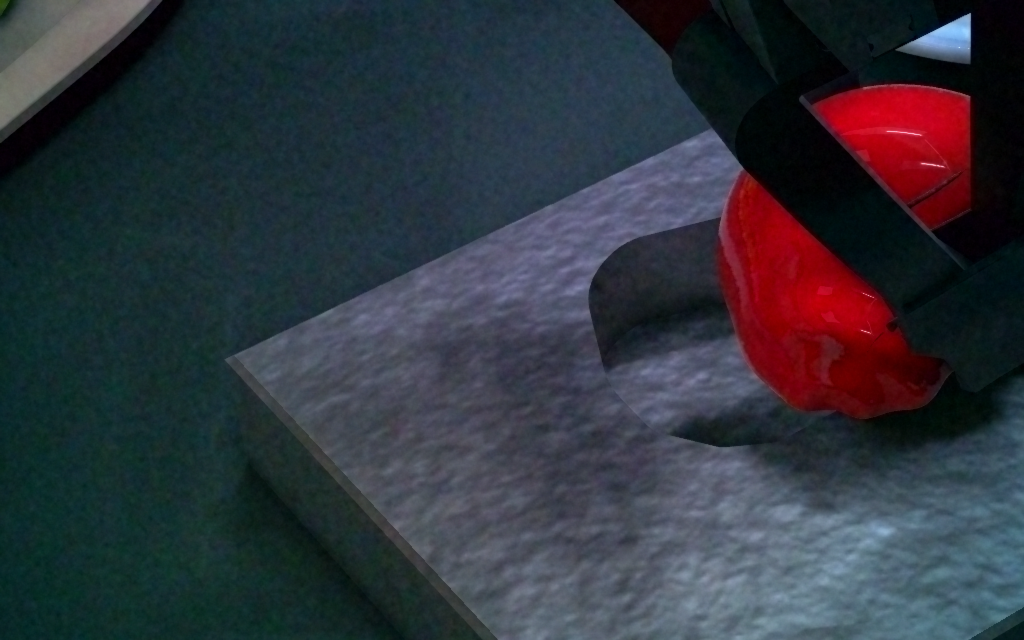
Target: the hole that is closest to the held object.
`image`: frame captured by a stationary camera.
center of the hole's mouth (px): (765, 317)
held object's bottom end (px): (902, 287)
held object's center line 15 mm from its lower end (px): (887, 204)
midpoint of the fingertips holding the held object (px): (907, 275)
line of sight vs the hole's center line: 50°
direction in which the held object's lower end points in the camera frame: [0.23, 0.76, 0.61]
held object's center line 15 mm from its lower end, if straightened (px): (901, 203)
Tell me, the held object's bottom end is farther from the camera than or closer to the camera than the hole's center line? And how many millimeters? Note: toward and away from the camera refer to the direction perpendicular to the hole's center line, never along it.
6.2 mm closer
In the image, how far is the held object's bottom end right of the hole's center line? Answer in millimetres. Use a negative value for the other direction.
19.8
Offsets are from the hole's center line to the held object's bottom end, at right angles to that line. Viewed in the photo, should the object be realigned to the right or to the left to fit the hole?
Left
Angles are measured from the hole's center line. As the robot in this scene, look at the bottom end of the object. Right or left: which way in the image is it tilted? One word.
right
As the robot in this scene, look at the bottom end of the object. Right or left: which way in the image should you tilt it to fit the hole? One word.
left
